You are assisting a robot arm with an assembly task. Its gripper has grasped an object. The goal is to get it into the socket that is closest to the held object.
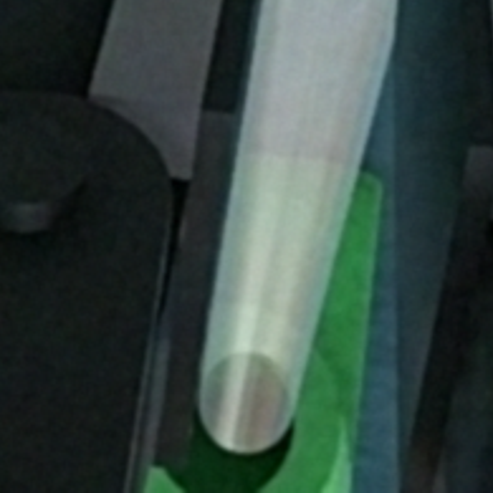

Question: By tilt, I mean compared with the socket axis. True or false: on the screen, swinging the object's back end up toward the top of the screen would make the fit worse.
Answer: True
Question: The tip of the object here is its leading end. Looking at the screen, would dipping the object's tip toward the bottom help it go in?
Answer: No
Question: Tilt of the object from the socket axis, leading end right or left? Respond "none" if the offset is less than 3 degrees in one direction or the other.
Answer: left
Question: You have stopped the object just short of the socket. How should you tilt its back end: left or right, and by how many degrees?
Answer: Left, 7°
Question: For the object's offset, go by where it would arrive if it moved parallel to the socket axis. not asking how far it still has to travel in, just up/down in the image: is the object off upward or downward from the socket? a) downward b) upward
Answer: b
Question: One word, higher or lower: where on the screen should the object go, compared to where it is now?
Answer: lower
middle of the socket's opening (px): (223, 424)
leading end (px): (247, 401)
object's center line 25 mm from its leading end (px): (259, 336)
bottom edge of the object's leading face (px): (245, 453)
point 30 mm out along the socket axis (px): (198, 360)
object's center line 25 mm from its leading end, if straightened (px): (228, 346)
